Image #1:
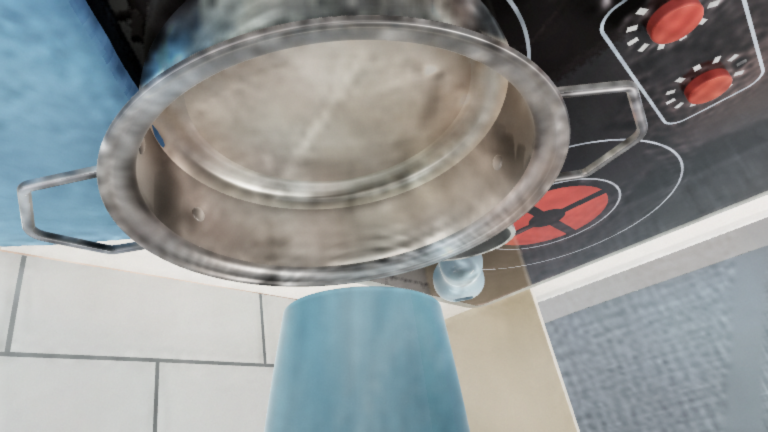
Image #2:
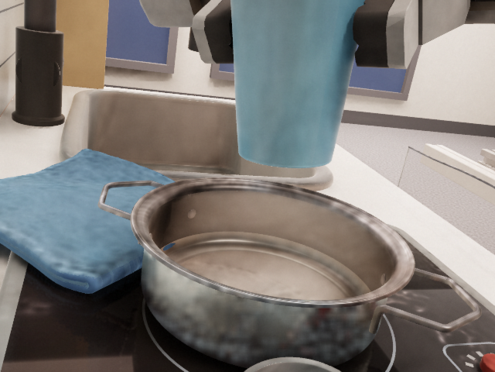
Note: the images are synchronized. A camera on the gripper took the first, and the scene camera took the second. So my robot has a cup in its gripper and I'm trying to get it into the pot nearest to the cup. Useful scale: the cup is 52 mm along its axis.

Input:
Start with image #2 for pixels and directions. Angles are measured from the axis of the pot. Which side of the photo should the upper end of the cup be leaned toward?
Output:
The right.
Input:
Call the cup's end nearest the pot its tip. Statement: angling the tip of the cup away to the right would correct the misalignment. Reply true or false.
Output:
false
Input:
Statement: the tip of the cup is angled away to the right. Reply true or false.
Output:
true
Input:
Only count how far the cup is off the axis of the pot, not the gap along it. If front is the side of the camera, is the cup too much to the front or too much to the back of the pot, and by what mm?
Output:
Too much to the front, 1 mm.
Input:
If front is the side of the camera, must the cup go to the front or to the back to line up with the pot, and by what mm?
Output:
To the back, 1 mm.
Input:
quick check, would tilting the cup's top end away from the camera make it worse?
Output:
yes
